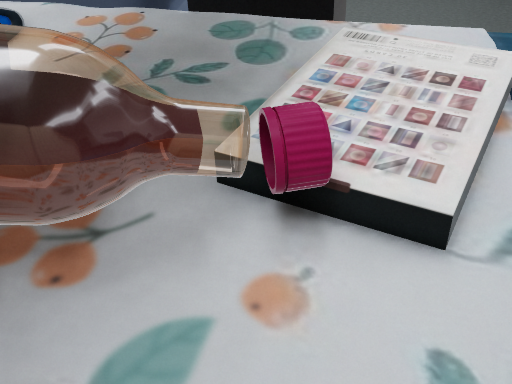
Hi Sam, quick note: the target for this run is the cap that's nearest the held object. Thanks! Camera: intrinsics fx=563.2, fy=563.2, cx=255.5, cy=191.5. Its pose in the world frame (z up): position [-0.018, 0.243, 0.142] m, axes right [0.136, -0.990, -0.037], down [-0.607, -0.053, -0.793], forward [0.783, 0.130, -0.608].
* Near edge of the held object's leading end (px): (251, 140)
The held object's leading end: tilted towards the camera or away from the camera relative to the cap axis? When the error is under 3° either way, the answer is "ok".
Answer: Away
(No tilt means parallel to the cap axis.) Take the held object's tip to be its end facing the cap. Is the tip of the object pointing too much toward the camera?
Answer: No
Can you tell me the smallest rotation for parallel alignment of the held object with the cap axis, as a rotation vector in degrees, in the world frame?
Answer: [-14, -5, 0]
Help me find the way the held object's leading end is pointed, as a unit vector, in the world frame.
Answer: [0.32, -0.92, -0.23]
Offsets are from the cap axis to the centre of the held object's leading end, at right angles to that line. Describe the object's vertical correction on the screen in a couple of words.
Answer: Move it down
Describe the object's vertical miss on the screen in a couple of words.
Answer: Too far up
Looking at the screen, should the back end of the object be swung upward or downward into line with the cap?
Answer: downward
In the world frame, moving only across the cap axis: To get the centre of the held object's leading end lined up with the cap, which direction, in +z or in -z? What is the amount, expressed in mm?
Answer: -z, 4.3 mm
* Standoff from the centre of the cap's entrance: 8.6 mm
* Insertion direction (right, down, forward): [0.98, -0.16, 0.12]
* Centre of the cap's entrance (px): (267, 151)
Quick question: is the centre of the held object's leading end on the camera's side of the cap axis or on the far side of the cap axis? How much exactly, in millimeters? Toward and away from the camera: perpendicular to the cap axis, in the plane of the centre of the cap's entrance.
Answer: Hard to tell from this view: somewhere between 4.0 mm to the camera's side and 6.0 mm to the far side. A closer look or another angle would help.
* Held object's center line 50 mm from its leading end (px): (92, 131)
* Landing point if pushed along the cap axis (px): (265, 137)
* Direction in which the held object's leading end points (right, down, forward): [0.96, 0.04, 0.27]
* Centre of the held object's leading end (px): (241, 141)
